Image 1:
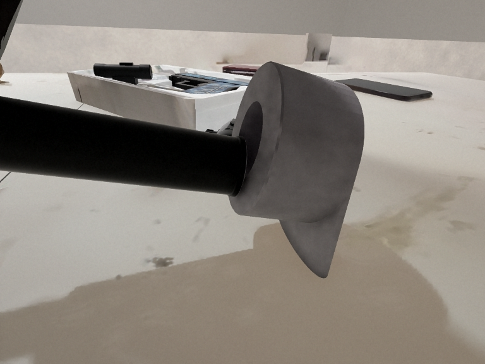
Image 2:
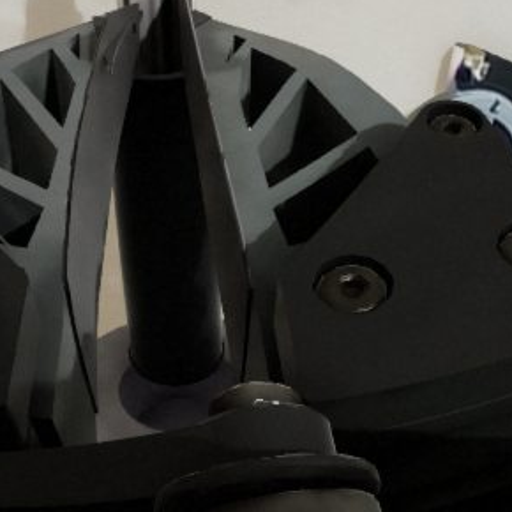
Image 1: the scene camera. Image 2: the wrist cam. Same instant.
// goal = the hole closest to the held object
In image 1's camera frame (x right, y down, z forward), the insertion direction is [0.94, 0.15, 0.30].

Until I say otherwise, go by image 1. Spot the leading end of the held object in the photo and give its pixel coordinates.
(237, 167)

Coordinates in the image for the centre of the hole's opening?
(247, 140)

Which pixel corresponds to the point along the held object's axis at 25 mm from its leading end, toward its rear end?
(170, 157)

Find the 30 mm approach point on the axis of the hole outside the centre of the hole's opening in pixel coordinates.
(162, 122)

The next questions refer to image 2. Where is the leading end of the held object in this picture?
(176, 354)

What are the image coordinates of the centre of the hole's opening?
(179, 387)

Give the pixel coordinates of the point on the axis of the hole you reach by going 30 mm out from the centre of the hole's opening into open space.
(174, 303)

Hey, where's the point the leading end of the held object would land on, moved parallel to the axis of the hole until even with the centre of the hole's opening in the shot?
(176, 356)

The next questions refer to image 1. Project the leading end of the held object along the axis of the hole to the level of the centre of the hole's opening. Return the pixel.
(239, 167)

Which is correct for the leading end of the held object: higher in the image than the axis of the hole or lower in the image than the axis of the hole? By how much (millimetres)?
10.3 mm lower

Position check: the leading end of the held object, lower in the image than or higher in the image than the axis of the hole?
Lower

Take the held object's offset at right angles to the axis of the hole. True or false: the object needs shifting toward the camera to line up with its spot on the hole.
True

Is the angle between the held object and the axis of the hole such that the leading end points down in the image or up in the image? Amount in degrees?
2° up

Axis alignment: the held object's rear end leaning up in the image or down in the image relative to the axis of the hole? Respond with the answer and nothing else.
Down
